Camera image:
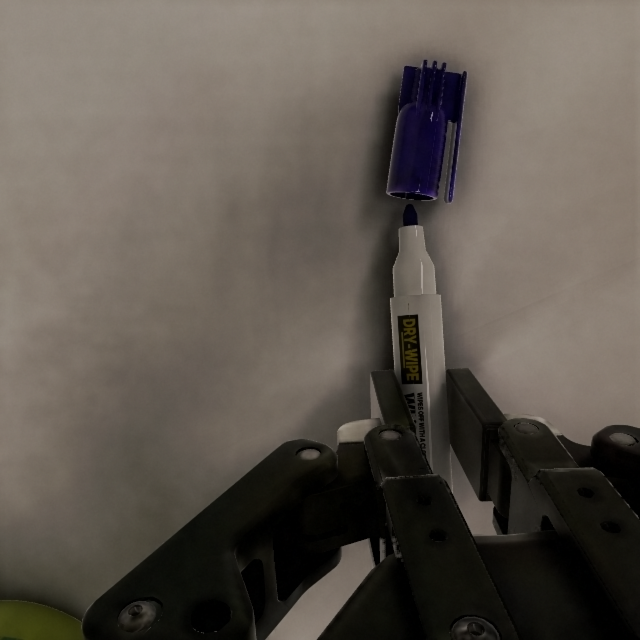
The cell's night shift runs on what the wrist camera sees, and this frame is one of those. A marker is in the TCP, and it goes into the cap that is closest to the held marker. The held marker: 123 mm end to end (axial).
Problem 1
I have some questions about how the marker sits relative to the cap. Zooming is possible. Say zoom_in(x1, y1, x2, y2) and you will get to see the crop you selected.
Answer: zoom_in(350, 180, 460, 290)
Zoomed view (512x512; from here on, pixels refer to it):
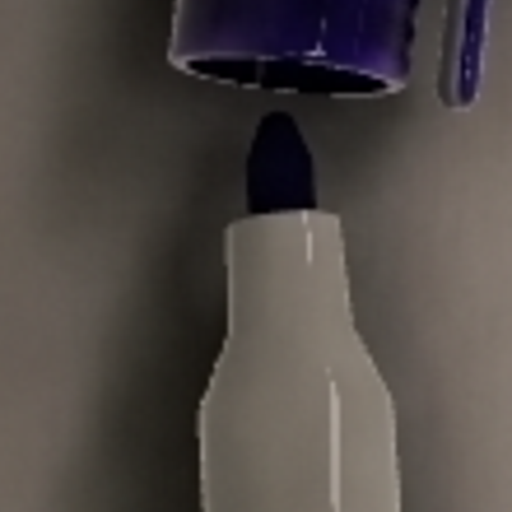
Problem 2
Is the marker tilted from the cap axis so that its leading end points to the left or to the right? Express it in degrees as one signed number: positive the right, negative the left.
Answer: -12
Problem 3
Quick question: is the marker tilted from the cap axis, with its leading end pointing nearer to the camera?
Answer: No
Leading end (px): [275, 109]
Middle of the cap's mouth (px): [286, 74]
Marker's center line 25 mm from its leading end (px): [299, 490]
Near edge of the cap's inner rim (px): [289, 58]
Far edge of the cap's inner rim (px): [284, 89]
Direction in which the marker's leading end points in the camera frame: [-0.05, -1.00, 0.05]
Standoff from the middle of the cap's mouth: 2.3 mm
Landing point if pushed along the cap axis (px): [281, 73]
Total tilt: 13°
